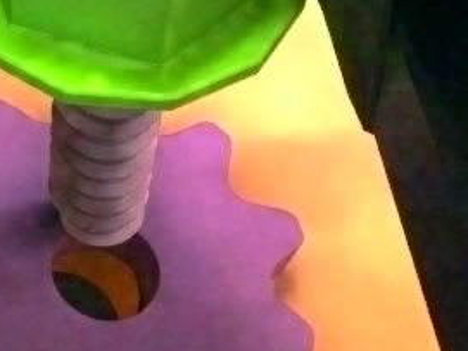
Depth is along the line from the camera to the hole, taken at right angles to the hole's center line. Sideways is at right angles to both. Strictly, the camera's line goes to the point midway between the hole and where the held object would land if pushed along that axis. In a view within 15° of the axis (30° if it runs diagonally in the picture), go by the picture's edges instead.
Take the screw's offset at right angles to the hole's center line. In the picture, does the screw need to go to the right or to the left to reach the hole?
It needs to go to the right.
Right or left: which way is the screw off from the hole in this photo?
It's off to the left.
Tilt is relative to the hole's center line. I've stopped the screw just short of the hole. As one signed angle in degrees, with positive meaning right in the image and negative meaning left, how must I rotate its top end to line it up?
8°
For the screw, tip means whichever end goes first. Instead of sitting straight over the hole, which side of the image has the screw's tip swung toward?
Right
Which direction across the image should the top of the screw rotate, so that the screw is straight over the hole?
Right
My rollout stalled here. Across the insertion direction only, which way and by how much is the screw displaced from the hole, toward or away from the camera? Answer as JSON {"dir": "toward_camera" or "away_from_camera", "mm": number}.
{"dir": "away_from_camera", "mm": 6.2}
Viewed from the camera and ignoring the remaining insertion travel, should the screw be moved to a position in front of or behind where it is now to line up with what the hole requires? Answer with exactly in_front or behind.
in_front
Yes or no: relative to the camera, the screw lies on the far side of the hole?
Yes
